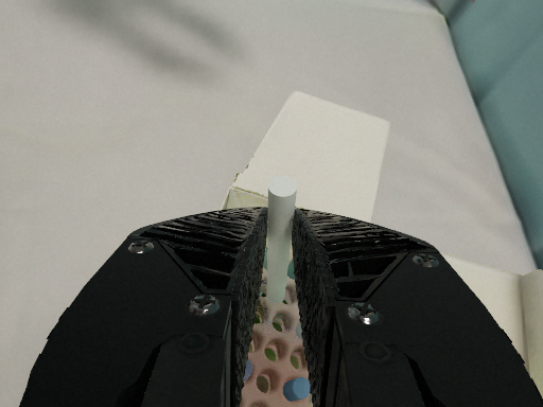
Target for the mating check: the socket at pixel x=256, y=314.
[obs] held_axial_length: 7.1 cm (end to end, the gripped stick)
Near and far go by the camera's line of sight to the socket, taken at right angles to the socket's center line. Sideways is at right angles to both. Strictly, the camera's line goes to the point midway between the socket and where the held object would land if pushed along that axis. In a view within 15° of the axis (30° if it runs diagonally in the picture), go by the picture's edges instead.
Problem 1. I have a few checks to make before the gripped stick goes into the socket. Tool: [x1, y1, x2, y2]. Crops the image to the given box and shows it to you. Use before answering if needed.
[220, 250, 330, 360]
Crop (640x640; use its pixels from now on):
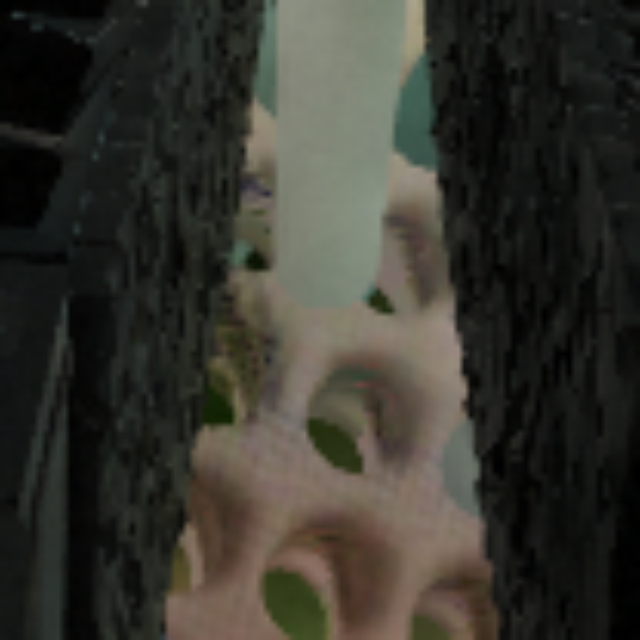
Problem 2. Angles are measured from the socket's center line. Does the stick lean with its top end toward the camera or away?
away
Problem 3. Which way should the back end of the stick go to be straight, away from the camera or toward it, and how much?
Toward the camera, 5 degrees.
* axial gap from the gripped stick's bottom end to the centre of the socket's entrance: 22.0 mm
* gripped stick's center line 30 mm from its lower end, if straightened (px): (408, 129)
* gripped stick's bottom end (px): (325, 264)
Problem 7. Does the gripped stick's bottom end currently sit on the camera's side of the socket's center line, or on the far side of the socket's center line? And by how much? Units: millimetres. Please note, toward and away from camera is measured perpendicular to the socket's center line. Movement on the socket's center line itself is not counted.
far side, 5.3 mm
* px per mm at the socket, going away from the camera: 12.0
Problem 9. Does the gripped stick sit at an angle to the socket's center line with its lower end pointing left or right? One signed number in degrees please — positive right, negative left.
+12
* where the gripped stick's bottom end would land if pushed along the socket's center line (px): (280, 339)
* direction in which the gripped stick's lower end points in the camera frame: [-0.02, 0.65, 0.76]
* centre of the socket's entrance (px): (215, 372)
